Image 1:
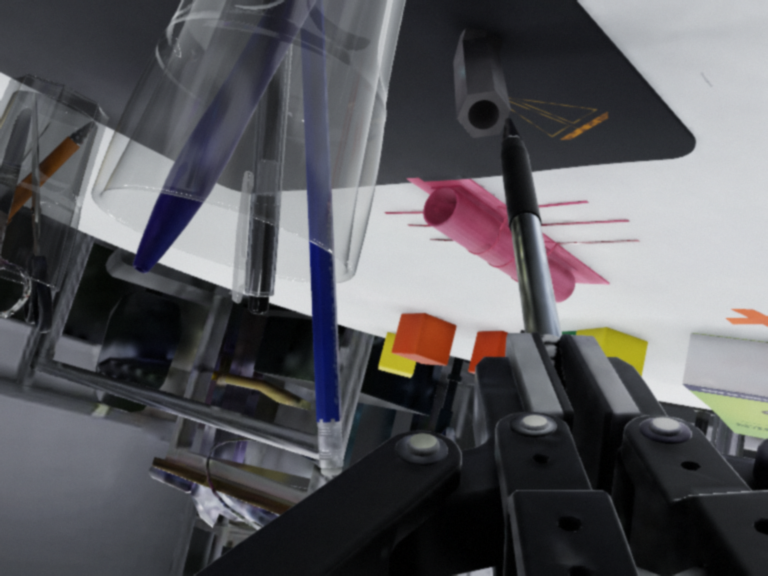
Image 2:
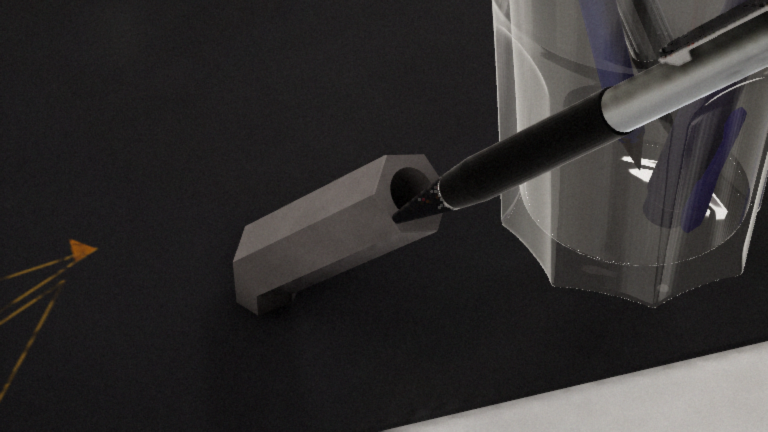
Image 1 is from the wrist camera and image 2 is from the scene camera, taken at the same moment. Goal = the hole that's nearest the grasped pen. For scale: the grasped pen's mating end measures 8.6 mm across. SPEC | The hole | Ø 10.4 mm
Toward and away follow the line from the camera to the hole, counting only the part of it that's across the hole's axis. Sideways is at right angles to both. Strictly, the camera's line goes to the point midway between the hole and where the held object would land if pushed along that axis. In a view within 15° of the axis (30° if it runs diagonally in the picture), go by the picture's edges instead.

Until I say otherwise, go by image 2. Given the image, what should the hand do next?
Move the grasped pen 3.3 mm toward the top of the picture and 7.6 mm away from the viewer. Then push it straight in.
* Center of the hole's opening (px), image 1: (483, 114)
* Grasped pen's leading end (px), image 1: (508, 120)
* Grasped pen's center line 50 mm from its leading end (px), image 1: (520, 192)
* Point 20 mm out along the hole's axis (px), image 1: (486, 139)
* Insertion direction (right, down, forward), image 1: [0.05, -0.57, 0.82]
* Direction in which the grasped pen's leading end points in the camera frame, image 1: [0.06, -0.58, 0.81]
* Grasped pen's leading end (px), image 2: (396, 218)
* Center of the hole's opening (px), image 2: (412, 192)
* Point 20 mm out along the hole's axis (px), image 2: (471, 165)
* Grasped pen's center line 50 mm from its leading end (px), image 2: (552, 142)
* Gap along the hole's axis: 1.8 mm
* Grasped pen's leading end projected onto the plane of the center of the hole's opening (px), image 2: (391, 220)
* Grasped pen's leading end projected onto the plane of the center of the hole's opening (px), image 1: (507, 118)
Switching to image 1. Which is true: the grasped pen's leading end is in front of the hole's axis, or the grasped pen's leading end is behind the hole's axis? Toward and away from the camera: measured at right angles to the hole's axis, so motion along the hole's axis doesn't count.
Behind
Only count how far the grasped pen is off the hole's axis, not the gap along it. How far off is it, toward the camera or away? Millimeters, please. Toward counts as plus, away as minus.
-3.0 mm
